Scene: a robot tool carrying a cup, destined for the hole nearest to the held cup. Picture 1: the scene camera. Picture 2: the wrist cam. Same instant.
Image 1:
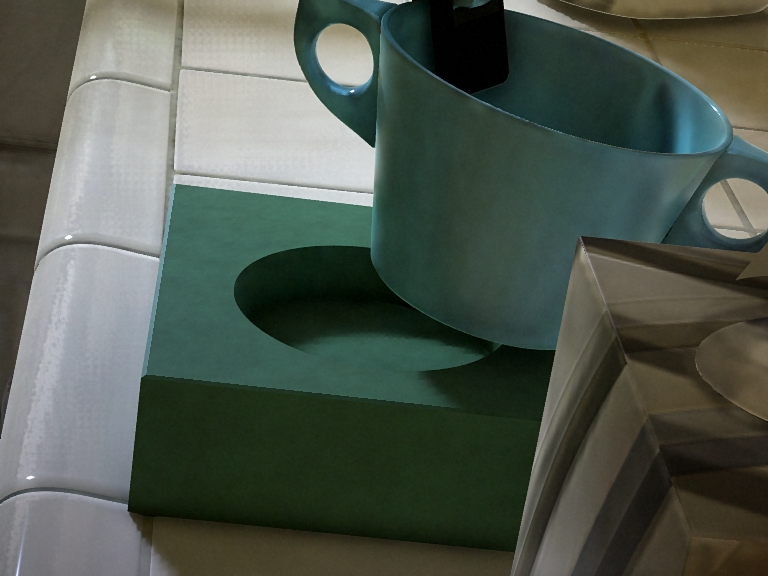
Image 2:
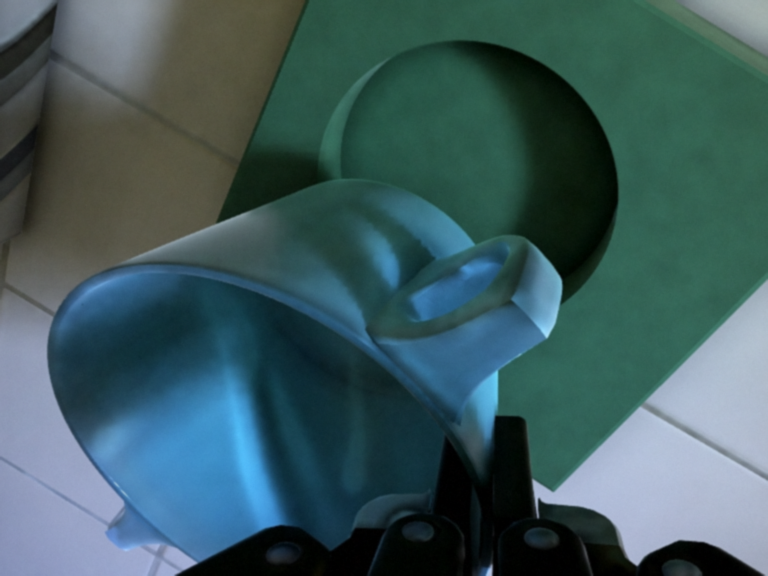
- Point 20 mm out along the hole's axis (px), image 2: (438, 227)
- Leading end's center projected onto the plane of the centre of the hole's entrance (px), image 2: (389, 271)
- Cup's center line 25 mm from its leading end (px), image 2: (338, 346)
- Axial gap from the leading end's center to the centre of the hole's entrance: 10.5 mm
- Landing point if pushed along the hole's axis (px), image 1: (477, 325)
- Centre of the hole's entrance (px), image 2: (458, 198)

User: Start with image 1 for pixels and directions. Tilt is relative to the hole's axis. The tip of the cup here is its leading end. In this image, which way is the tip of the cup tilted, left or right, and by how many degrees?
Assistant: Left, 8.8 degrees

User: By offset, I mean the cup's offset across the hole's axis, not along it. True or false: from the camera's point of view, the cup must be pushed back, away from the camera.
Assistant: True
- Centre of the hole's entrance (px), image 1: (371, 304)
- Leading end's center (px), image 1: (483, 291)

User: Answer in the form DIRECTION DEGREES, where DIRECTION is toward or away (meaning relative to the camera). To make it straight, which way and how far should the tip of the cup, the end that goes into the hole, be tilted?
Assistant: away 1.7
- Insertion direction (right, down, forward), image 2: [0.31, -0.45, 0.84]
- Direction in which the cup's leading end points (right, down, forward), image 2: [0.37, -0.56, 0.74]
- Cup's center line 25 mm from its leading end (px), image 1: (512, 210)
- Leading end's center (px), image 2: (377, 288)
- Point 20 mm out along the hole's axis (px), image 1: (381, 239)
